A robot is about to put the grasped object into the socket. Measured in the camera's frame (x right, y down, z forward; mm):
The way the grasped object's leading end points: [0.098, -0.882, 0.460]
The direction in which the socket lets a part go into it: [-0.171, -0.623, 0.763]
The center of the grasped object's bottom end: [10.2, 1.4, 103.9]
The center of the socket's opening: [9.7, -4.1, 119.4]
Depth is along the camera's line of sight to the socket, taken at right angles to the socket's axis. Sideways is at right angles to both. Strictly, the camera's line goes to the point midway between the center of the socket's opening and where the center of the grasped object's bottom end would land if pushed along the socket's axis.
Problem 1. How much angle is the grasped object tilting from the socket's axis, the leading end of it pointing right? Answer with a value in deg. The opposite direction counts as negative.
22
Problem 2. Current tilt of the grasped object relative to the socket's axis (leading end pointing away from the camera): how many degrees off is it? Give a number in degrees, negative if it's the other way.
-18
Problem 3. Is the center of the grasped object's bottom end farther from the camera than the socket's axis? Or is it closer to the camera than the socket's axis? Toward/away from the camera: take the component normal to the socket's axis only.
Closer
